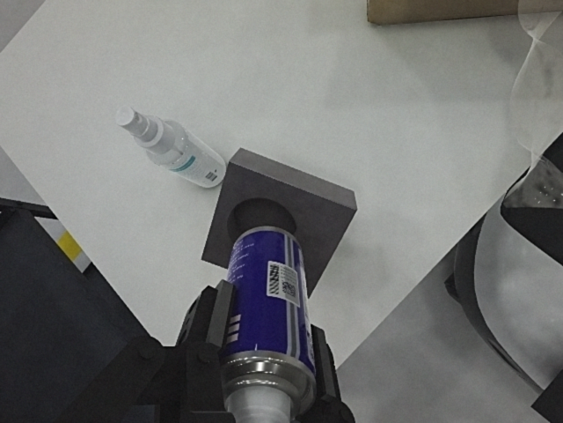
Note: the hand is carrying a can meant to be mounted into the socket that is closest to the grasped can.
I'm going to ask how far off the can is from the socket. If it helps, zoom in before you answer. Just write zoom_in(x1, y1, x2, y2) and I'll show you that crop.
zoom_in(140, 50, 470, 380)
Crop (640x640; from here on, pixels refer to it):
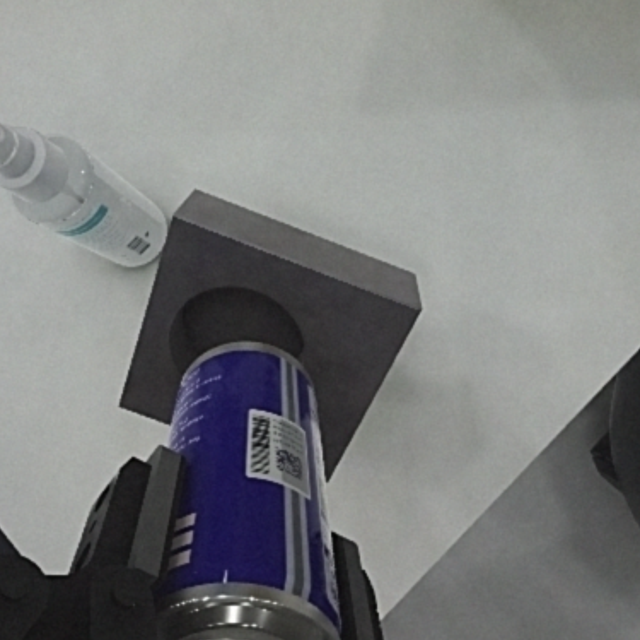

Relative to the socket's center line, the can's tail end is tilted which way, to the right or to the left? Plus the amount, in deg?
8° right

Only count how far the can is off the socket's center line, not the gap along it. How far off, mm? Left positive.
-9 mm
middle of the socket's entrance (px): (236, 349)
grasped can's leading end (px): (247, 398)
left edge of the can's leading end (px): (181, 383)
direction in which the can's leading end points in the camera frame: [-0.01, -0.48, 0.88]
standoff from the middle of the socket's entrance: 23 mm
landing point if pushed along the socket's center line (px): (257, 361)
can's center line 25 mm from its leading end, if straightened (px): (233, 447)
